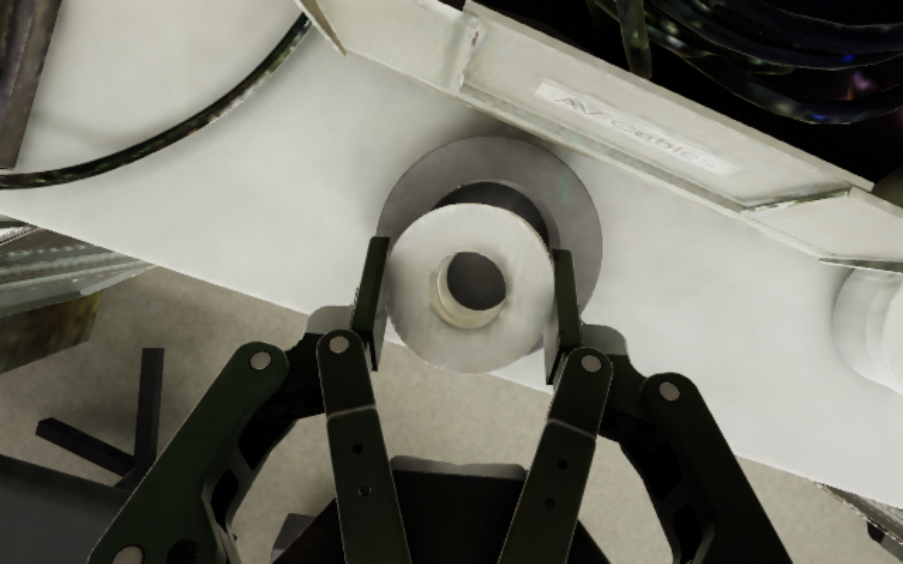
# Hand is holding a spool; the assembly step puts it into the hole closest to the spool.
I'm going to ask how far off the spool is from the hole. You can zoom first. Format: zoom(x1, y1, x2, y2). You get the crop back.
zoom(340, 140, 640, 440)
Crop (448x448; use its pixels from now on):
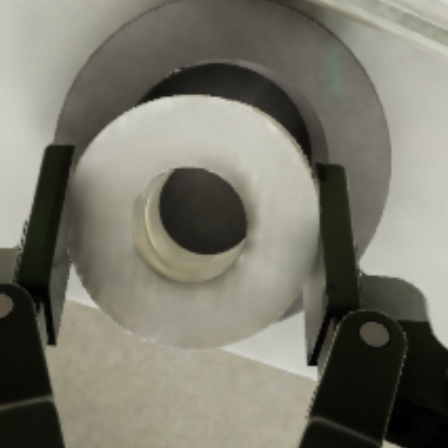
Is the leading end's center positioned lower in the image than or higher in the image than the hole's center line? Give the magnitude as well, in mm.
9 mm lower
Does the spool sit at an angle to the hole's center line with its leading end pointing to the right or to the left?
right
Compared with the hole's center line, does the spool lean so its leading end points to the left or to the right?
right
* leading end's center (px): (207, 206)
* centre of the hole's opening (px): (223, 167)
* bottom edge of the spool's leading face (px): (206, 313)
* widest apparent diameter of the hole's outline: 214 px
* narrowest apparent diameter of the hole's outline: 210 px
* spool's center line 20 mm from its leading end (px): (196, 217)
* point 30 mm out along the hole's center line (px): (240, 177)
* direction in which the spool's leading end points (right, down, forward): [0.16, -0.12, 0.98]
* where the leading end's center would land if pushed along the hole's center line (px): (203, 203)
